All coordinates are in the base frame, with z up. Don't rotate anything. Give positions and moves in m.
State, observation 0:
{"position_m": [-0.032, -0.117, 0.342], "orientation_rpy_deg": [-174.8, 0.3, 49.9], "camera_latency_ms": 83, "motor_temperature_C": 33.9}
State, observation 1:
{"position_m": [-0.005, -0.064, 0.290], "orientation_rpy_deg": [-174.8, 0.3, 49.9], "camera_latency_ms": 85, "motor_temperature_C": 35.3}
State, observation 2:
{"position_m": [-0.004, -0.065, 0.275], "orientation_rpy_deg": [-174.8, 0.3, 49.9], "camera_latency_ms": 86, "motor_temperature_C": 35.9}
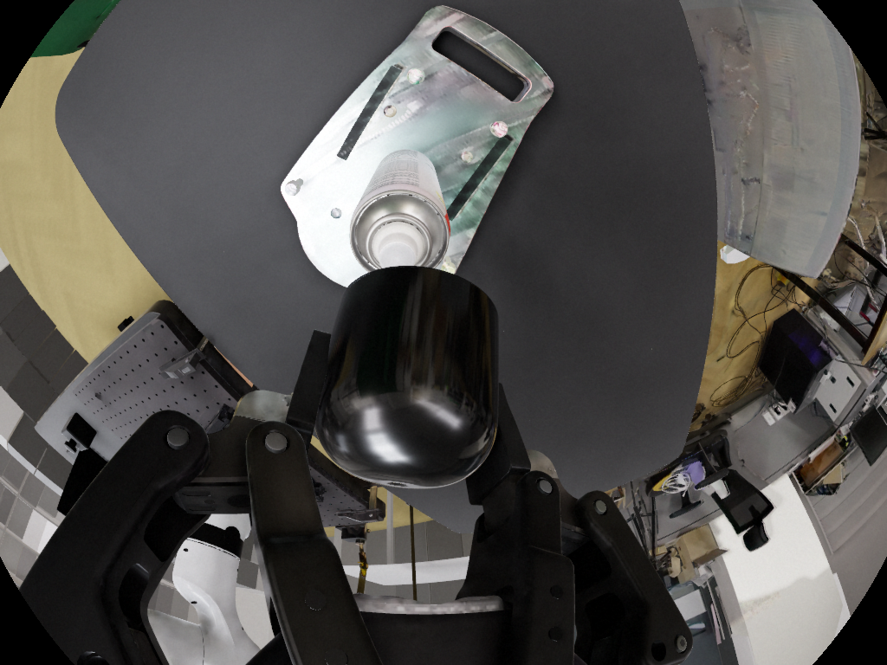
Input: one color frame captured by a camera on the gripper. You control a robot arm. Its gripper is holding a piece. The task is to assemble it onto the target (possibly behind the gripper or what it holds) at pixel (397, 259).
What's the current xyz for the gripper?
[-0.004, -0.065, 0.275]
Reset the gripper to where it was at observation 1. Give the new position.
[-0.005, -0.064, 0.290]
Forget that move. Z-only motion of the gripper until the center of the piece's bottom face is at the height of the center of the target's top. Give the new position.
[-0.004, -0.065, 0.230]
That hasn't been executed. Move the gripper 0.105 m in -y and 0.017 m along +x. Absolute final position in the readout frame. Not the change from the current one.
[0.013, -0.170, 0.275]
